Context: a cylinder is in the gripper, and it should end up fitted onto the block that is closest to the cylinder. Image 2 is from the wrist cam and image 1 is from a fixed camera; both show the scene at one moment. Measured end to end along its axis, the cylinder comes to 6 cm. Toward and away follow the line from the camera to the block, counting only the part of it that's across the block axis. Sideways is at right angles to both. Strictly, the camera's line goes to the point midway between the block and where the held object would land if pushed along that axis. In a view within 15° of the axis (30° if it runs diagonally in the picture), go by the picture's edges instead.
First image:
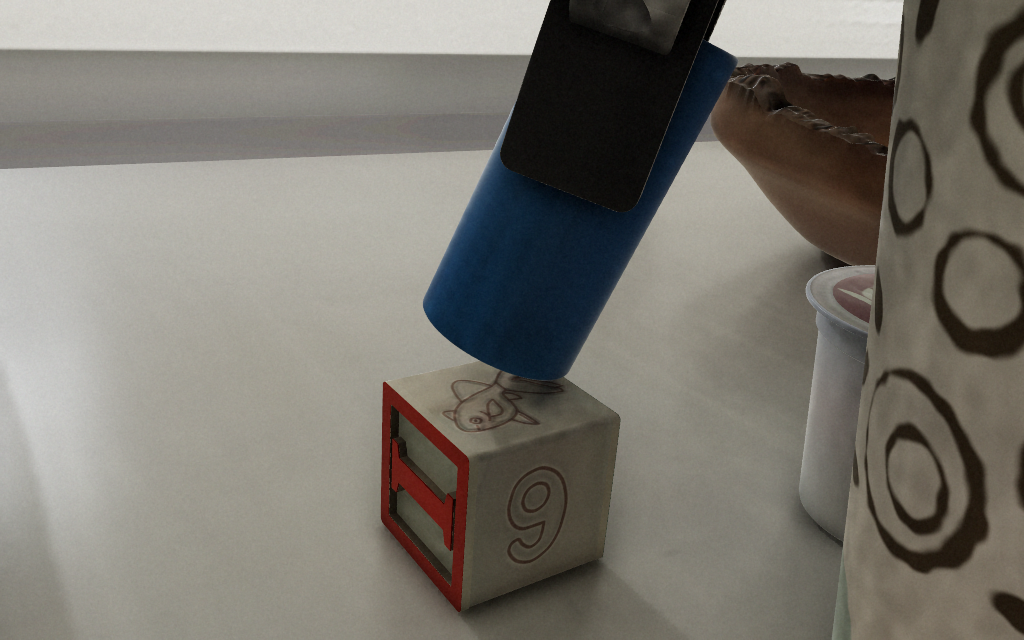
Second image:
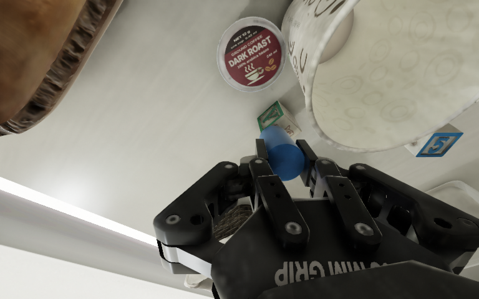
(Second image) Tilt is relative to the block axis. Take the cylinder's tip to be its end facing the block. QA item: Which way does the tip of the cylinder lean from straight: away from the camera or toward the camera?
The tip leans 21° away from the camera.
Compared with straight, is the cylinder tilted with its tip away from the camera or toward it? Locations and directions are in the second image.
It's tilted with its tip away from the camera.
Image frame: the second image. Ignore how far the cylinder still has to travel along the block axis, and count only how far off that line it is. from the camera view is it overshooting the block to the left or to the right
to the left
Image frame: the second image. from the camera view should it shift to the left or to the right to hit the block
to the right
